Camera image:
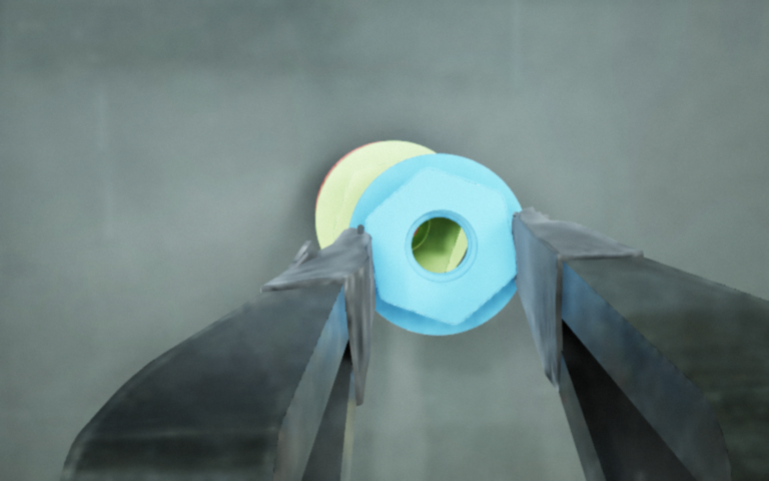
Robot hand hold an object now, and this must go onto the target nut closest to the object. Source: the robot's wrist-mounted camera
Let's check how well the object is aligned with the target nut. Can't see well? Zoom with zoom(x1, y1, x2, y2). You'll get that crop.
zoom(250, 110, 580, 440)
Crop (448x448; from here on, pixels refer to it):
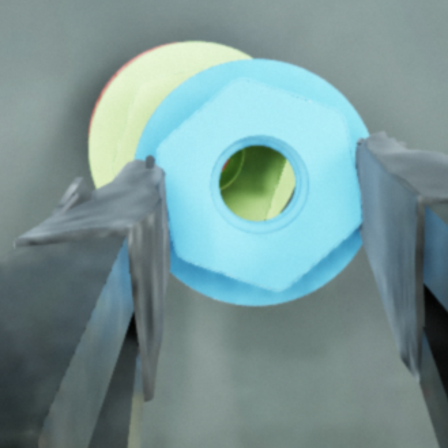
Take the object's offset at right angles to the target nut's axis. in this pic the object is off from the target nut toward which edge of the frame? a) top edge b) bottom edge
b
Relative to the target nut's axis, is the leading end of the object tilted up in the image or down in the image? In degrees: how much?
down, 2.8°
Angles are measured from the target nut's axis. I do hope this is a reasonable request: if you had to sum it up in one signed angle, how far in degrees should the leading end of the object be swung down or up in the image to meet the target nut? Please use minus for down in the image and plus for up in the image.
+2.8°
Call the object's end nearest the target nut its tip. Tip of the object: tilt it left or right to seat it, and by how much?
Left by 4.5°
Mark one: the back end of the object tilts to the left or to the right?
left
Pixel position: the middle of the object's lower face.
(254,182)
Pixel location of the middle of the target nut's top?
(202,152)
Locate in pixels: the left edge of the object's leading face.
(132,182)
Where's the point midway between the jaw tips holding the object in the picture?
(259,169)
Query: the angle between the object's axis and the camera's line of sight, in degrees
3.1°
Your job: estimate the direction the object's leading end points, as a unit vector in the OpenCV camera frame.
[0.01, -0.02, 1.00]
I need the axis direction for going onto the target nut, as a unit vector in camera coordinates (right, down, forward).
[-0.06, -0.07, 1.00]
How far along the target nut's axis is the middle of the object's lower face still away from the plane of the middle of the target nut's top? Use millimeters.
Unclear from nearly end-on: probably 0 to 18 mm. A side view would help.
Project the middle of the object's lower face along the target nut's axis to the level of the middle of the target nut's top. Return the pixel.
(244,176)
